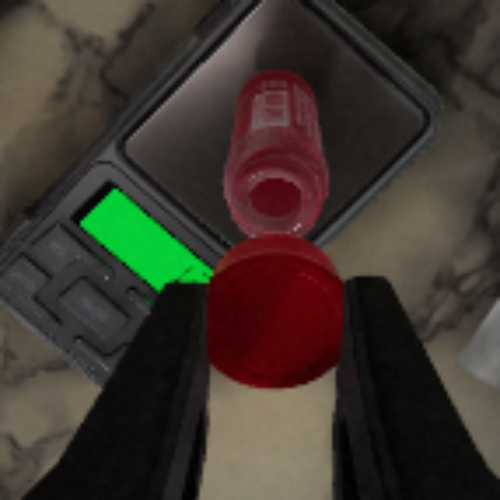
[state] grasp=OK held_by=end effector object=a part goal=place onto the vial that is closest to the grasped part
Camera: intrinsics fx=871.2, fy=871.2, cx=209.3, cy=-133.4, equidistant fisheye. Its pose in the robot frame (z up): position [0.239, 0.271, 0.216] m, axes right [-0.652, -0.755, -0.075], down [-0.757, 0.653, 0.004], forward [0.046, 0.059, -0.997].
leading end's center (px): (275, 291)
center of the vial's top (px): (275, 204)
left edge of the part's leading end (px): (208, 291)
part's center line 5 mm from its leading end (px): (274, 310)
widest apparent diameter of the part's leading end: 132 px
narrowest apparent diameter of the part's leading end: 113 px
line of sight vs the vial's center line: 22°
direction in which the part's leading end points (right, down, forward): [0.08, 0.02, 1.00]
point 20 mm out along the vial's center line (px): (275, 254)
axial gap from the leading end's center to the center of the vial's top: 41.2 mm
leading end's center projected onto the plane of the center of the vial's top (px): (276, 177)
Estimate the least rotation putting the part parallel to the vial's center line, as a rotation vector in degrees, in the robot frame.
[-1, -1, 0]
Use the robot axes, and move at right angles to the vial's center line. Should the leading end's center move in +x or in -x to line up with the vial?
-x
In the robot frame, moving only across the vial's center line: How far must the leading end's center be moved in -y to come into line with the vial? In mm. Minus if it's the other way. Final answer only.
-3.2
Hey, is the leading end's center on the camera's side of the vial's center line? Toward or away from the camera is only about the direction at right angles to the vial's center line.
yes
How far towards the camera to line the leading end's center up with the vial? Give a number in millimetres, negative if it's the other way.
-5.0
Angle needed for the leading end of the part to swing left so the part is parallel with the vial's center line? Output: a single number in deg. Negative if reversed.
0
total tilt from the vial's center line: 1°
